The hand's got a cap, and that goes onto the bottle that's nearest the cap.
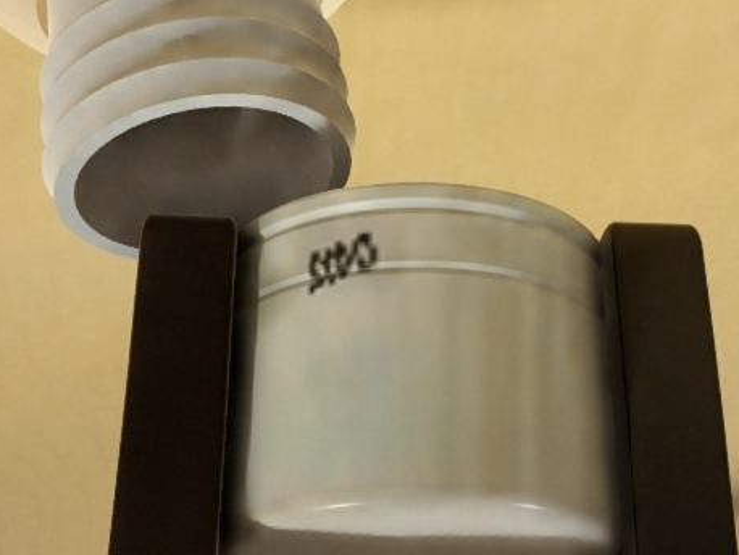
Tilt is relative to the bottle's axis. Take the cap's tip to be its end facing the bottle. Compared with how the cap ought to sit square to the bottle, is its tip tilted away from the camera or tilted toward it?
Toward it

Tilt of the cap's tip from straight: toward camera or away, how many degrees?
Toward, 5°

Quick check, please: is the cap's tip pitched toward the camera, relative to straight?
Yes

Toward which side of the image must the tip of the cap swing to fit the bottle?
Left

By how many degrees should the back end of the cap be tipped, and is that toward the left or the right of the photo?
11°, toward the right.

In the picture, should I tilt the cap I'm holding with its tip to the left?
Yes

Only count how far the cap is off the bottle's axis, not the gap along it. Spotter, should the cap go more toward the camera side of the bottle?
Yes

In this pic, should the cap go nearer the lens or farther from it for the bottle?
Nearer

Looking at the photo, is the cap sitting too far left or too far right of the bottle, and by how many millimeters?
Too far right, 16.0 mm

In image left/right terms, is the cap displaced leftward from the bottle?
No

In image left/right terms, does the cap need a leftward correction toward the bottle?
Yes
